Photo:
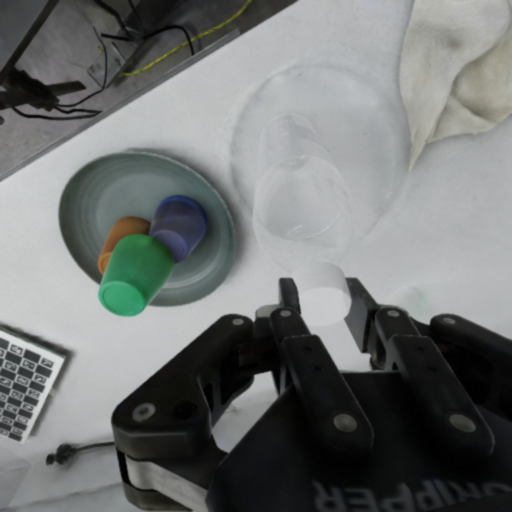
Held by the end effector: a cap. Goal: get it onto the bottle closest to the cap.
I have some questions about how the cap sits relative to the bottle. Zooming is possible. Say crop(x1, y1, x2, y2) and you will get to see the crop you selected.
crop(250, 190, 370, 310)
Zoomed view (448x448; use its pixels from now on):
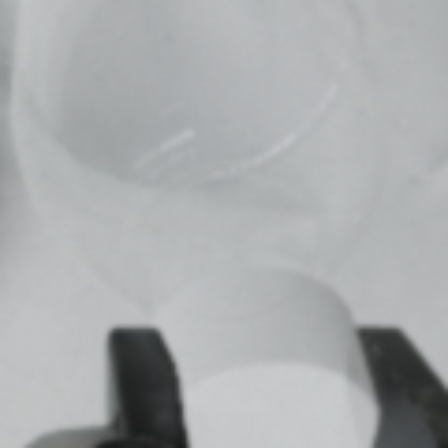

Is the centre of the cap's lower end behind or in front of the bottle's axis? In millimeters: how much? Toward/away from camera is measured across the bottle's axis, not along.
2 mm behind

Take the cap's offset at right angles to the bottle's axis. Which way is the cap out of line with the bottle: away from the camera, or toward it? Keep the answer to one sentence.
It is out of line away from the camera.

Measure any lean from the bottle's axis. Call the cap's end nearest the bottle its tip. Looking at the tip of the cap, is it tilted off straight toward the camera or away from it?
Toward

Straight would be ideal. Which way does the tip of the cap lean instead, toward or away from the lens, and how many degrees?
Toward the lens, 8°
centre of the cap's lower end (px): (248, 345)
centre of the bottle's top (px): (232, 261)
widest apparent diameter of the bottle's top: 219 px
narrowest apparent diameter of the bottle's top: 177 px
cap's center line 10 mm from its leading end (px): (258, 398)
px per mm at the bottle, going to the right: 6.6
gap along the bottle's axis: 19 mm
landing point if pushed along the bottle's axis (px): (232, 270)
